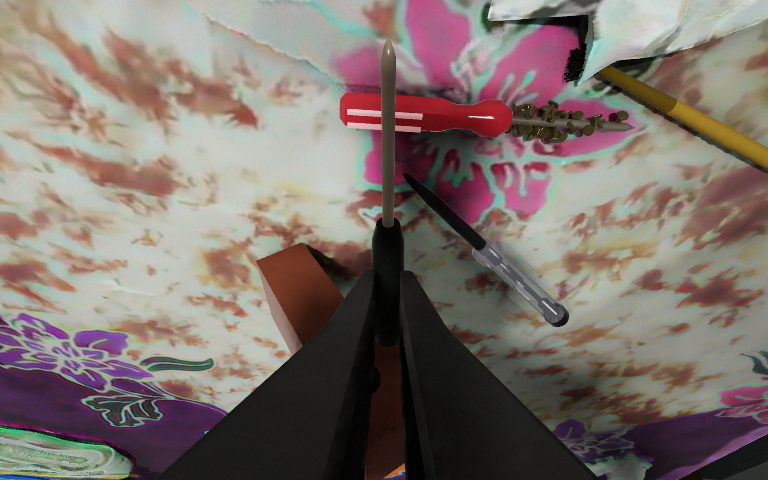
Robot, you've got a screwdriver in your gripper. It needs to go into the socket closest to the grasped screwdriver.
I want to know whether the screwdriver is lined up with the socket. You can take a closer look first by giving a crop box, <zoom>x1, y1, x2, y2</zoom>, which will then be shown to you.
<zoom>310, 260, 500, 450</zoom>
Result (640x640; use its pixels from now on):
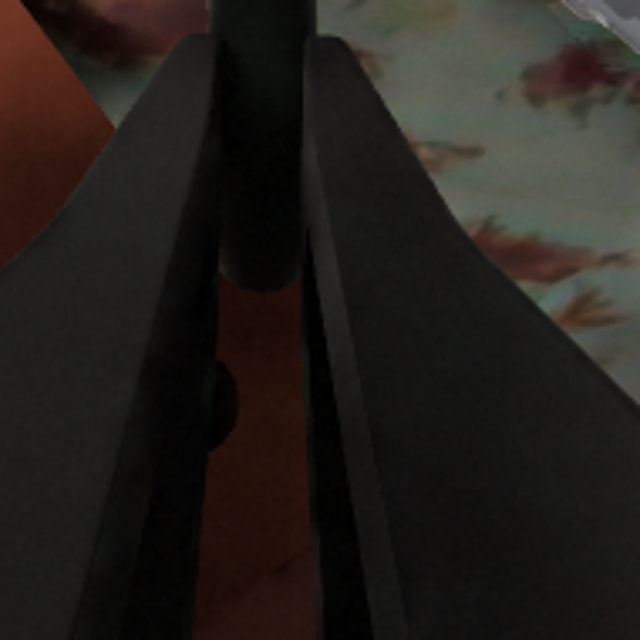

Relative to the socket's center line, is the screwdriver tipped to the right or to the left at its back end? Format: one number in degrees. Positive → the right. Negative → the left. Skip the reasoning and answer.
-1.0

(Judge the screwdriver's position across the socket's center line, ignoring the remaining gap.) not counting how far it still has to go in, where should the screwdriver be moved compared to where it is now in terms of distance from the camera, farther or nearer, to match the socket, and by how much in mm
nearer, 1.4 mm

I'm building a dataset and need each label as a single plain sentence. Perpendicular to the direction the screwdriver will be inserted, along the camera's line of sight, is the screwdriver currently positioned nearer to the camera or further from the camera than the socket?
It is positioned further from the camera.

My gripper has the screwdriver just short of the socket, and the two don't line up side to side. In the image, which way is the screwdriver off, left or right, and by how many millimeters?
Right, 8.5 mm

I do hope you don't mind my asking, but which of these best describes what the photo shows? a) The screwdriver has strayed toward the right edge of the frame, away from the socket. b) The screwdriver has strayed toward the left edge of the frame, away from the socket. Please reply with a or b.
a

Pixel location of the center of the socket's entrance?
x=180, y=402

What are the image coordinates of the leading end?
x=262, y=261

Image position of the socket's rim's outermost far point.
x=180, y=347

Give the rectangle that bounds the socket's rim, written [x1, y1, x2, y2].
[119, 347, 240, 460]

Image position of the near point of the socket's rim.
x=179, y=460

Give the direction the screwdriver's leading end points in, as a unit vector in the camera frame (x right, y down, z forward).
[0.01, 0.73, 0.68]

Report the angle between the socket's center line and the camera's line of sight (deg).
27.6

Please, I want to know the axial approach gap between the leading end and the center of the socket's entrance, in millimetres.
25.2

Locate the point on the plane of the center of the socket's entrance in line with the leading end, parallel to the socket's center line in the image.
x=258, y=389
